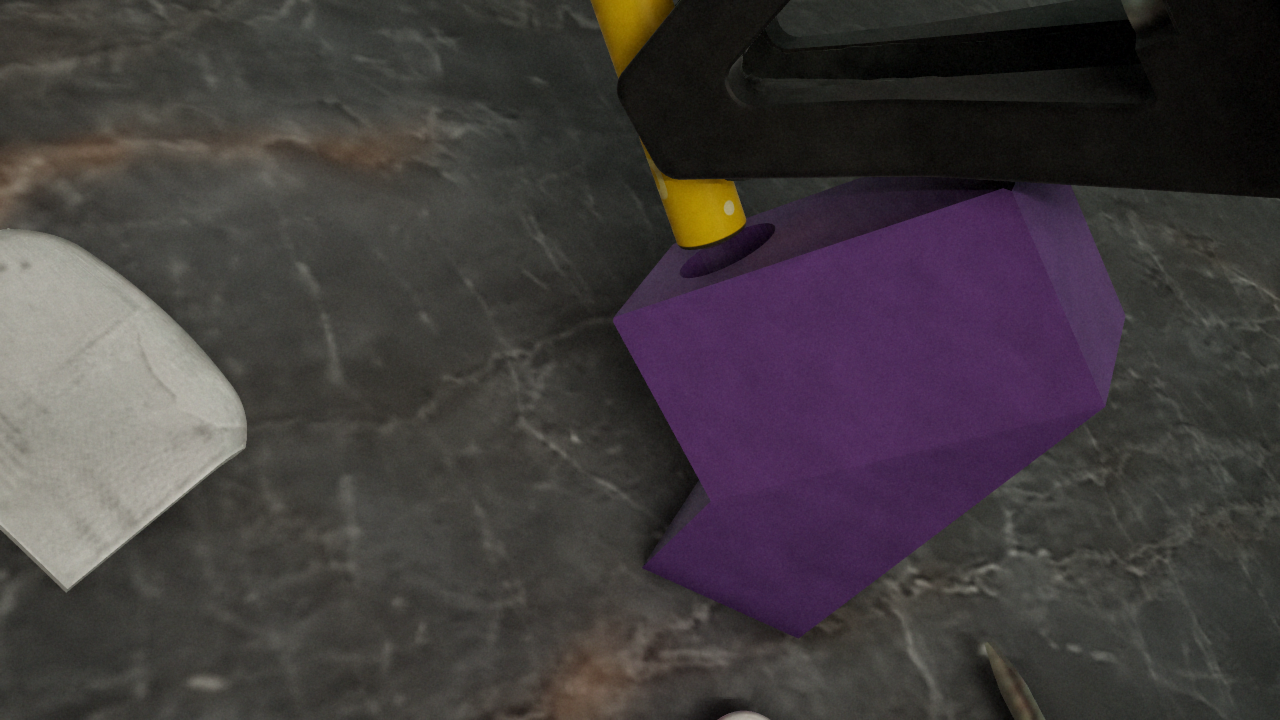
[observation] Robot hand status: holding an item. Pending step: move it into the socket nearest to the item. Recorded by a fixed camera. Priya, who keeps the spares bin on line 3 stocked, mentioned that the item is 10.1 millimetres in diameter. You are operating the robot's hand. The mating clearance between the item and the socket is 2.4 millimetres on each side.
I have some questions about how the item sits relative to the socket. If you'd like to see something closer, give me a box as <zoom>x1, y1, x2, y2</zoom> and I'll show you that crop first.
<zoom>490, 0, 910, 420</zoom>
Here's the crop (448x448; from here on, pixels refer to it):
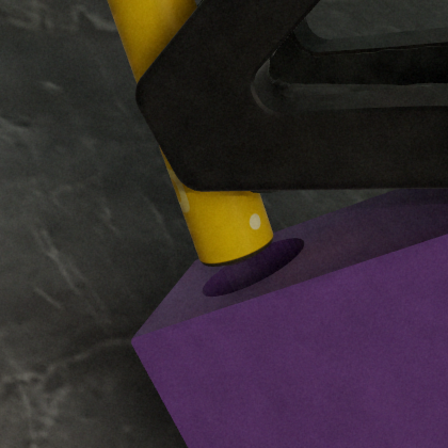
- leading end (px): [239, 255]
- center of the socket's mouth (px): [252, 267]
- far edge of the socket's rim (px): [246, 253]
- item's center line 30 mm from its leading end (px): [163, 35]
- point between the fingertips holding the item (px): [199, 99]
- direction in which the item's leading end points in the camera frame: [0.33, 0.87, 0.36]
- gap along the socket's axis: 3.1 mm
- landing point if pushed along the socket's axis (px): [249, 276]
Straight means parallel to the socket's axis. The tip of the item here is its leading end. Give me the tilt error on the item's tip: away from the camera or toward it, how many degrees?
Away from the camera, 3°
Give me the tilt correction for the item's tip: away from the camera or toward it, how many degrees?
Toward the camera, 3°
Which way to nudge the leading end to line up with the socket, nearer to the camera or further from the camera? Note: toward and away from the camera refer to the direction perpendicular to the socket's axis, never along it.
further
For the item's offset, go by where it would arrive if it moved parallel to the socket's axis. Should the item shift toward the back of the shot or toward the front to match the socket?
Toward the back
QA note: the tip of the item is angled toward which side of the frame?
Left
